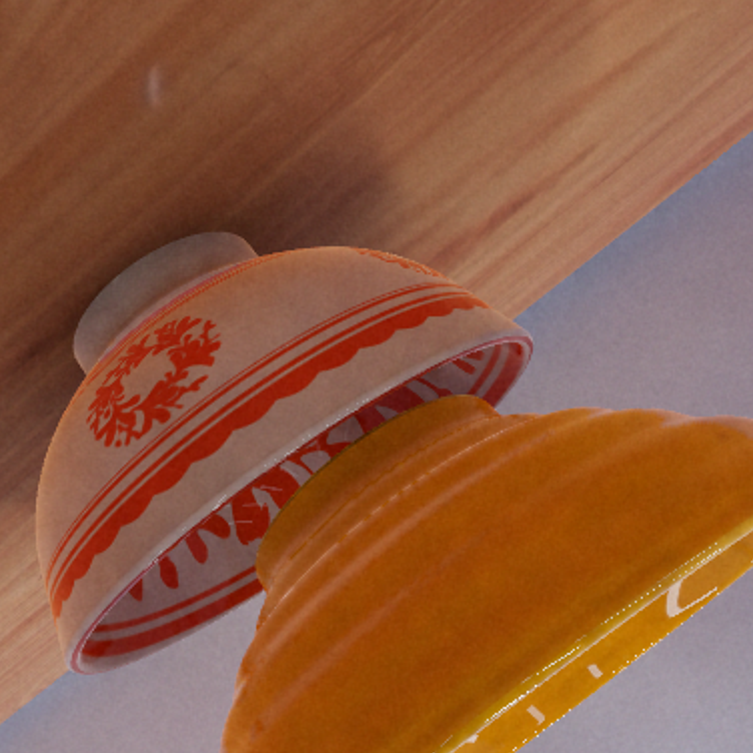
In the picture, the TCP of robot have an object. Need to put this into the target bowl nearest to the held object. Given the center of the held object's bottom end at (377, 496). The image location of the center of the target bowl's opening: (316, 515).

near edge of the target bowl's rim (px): (268, 471)
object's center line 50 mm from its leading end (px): (543, 713)
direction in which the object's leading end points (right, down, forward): [-0.56, -0.74, 0.39]
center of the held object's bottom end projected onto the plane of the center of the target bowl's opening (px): (357, 469)

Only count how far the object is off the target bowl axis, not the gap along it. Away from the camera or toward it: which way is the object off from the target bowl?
toward

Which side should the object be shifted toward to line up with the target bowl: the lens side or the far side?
the far side

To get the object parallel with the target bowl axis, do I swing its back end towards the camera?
no
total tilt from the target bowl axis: 12°
